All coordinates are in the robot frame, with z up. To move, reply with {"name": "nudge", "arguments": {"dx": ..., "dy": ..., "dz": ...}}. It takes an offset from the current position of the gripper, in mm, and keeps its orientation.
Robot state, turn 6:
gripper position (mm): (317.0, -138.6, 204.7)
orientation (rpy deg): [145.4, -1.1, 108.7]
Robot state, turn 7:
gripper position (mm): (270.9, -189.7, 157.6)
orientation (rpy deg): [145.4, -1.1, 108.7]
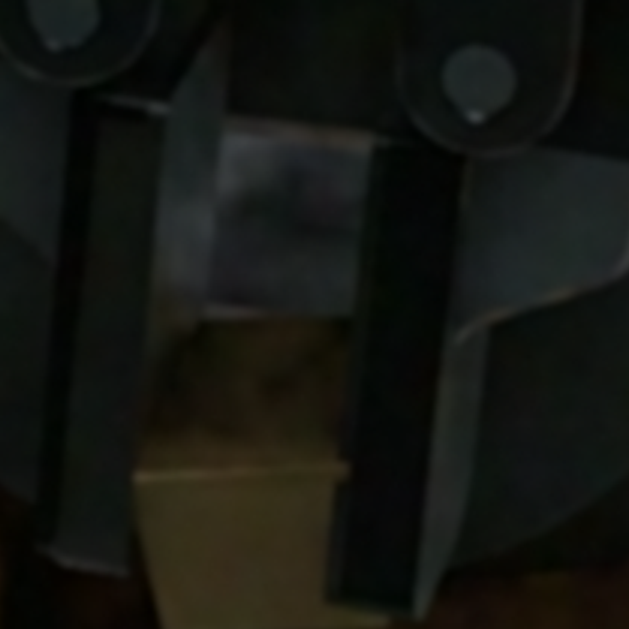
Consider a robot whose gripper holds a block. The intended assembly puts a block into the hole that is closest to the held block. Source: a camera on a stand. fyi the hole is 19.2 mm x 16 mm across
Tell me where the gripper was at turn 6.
(317.0, -138.6, 204.7)
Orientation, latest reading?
[145.4, -1.1, 108.7]
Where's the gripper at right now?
(270.9, -189.7, 157.6)
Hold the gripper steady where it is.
{"name": "nudge", "arguments": {"dx": 0.0, "dy": 0.0, "dz": 0.0}}
